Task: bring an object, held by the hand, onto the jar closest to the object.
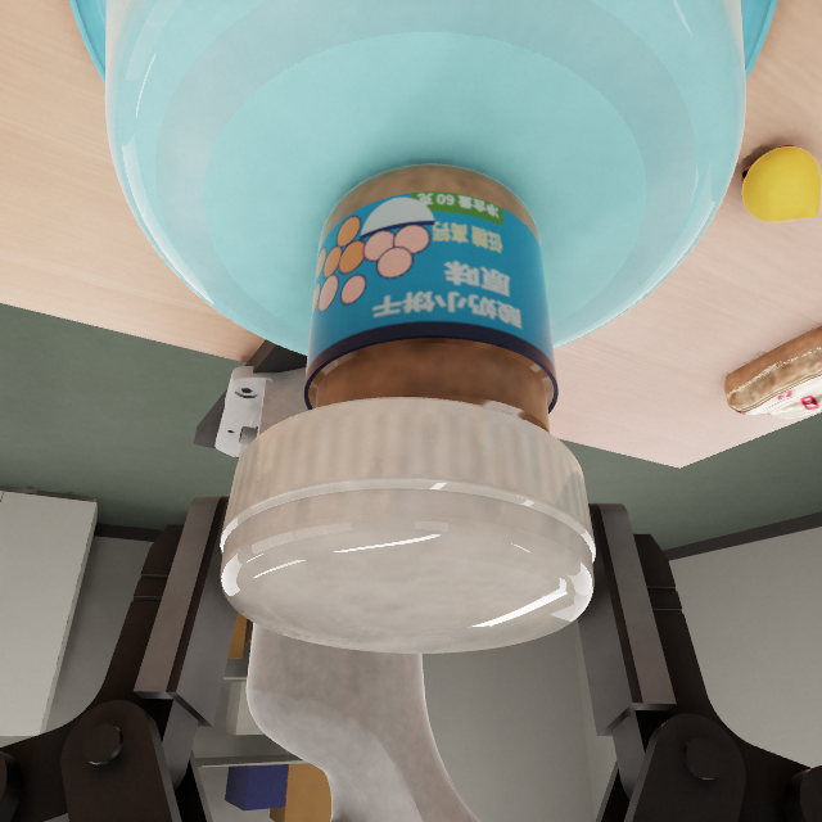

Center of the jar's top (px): [430, 449]
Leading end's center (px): [409, 495]
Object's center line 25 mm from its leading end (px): [406, 619]
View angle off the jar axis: 68°
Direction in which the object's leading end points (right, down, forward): [0.02, -0.82, 0.57]
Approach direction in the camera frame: [0.00, -0.90, 0.44]
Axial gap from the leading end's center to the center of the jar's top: 2.10 cm
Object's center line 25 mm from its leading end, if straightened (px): [408, 623]
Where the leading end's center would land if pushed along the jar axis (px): [409, 405]
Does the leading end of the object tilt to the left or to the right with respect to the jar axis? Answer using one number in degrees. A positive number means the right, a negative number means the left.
1
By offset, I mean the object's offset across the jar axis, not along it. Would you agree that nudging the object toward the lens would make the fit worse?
Yes
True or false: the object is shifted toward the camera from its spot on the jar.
True
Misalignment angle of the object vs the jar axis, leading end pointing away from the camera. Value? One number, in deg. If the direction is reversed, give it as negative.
9
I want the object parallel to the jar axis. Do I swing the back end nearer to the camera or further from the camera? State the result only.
Further
